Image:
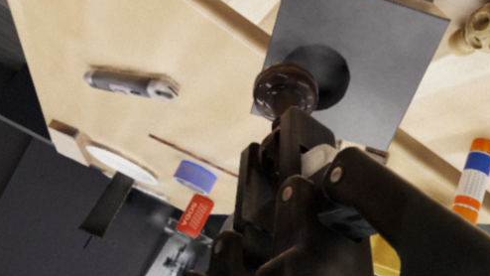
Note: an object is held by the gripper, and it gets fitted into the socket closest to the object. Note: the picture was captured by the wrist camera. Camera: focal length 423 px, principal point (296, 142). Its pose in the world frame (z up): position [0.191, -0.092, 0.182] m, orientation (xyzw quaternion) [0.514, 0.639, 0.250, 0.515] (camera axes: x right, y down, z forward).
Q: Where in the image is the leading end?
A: (285, 89)
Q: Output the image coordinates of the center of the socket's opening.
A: (314, 78)
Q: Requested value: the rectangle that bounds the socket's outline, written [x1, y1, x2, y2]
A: [278, 43, 349, 110]
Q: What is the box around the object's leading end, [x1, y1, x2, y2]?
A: [253, 60, 317, 115]
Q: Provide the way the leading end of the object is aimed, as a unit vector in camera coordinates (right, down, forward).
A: [-0.04, -0.65, 0.76]
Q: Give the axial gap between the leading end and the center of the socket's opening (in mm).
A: 12.8 mm
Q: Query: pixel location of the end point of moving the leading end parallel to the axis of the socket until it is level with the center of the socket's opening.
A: (286, 77)
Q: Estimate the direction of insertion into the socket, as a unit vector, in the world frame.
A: [0.58, -0.33, -0.74]
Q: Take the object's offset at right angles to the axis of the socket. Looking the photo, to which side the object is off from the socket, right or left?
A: Left
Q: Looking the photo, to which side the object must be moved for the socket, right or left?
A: Right
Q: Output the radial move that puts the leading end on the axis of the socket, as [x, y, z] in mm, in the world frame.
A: [0.7, 11.8, -4.7]
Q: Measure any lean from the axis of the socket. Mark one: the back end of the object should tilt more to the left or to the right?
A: left
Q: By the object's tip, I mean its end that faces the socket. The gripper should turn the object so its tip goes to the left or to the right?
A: So the tip goes to the right.
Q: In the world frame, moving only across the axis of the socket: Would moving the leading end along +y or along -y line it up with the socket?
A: +y
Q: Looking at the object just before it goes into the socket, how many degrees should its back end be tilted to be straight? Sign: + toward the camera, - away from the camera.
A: +10°
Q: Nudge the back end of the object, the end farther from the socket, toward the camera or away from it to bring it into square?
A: Toward the camera
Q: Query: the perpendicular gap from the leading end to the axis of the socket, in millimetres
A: 12.7 mm
